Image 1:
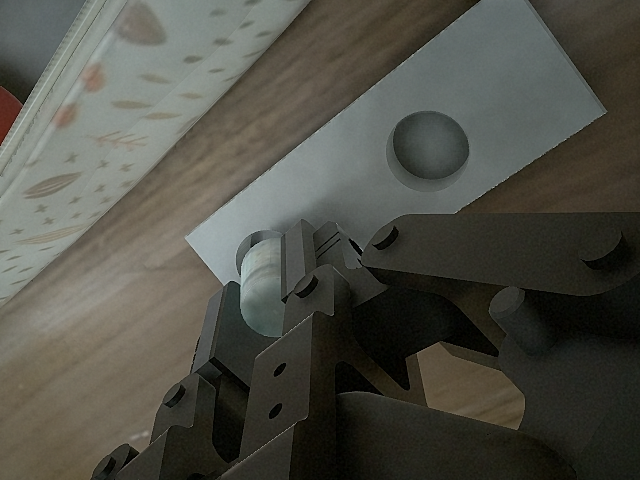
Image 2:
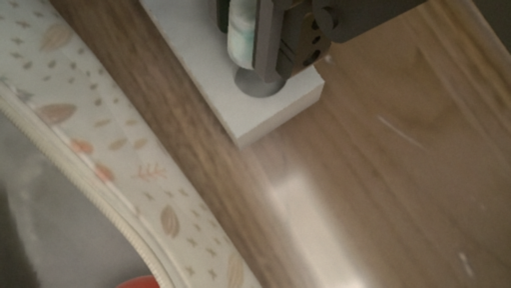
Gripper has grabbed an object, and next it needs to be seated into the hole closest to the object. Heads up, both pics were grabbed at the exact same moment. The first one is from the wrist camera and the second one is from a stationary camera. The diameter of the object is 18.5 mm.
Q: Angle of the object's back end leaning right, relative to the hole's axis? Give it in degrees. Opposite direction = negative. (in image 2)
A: 3
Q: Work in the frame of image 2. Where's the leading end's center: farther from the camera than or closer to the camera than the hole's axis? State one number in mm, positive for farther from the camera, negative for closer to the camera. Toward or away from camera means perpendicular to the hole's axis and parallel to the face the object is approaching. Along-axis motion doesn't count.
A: 5
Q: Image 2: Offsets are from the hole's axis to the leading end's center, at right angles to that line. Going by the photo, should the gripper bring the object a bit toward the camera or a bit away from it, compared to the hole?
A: A bit toward the camera, 5 mm.
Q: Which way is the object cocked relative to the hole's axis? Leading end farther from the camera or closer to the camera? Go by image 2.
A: closer
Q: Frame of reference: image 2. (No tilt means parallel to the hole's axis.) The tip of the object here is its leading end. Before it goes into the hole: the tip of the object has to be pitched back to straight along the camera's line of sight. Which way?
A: Away from the lens
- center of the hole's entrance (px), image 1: (270, 265)
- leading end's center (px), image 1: (277, 271)
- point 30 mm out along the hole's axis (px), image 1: (230, 313)
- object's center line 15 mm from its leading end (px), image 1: (276, 297)
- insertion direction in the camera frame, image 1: [0.24, -0.34, 0.91]
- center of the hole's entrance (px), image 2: (260, 70)
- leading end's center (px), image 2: (255, 47)
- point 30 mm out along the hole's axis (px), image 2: (258, 33)
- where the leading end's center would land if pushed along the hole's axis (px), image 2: (255, 57)
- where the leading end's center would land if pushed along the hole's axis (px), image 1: (287, 259)
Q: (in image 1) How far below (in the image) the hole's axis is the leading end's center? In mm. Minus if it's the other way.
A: -2
